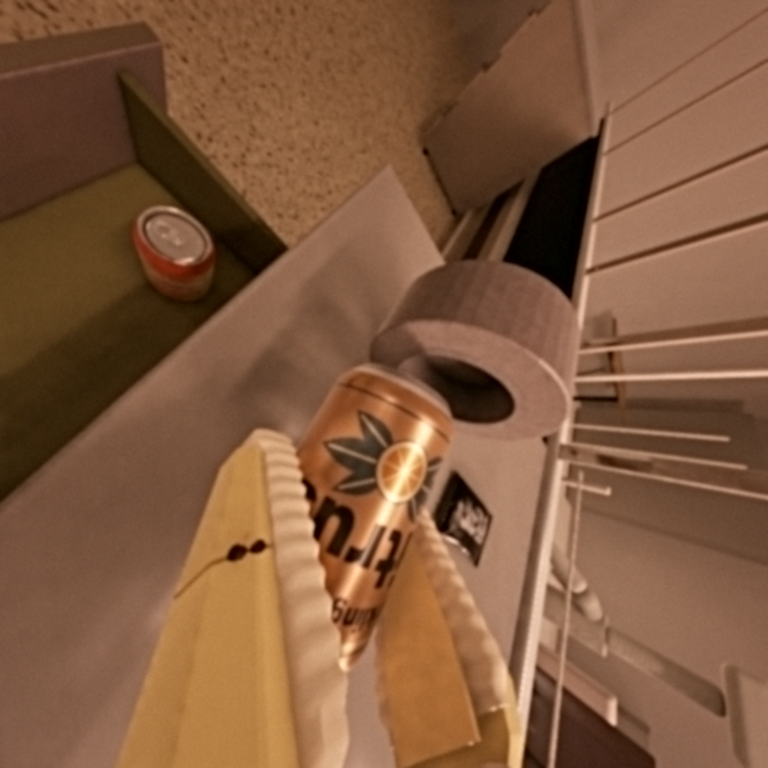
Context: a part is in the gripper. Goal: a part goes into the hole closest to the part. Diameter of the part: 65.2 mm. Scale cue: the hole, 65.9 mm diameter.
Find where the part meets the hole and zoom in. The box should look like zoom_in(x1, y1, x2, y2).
zoom_in(230, 240, 670, 680)
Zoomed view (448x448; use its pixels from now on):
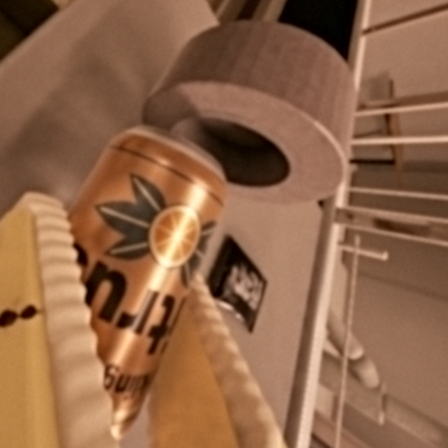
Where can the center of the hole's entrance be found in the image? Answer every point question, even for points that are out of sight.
x=224, y=156
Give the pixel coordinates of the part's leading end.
x=176, y=153
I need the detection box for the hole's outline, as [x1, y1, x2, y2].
[171, 117, 290, 187]
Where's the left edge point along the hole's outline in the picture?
x=171, y=133
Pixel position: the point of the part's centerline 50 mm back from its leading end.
x=130, y=243
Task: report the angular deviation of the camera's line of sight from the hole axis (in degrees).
61°
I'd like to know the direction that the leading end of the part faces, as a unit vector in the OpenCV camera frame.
[0.46, -0.85, 0.27]
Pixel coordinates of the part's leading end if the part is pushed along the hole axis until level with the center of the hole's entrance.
x=186, y=132
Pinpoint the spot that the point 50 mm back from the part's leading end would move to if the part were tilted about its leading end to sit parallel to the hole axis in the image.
x=129, y=244
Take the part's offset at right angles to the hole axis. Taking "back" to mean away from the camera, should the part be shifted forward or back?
back
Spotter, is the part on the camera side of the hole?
Yes
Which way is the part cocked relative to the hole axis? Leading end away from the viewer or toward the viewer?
Toward
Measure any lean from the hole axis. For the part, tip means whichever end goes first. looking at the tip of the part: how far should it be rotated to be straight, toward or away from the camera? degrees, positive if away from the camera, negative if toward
+9°
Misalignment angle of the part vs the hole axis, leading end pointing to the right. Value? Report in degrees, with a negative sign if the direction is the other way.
0
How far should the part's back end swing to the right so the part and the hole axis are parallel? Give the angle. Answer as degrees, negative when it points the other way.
0
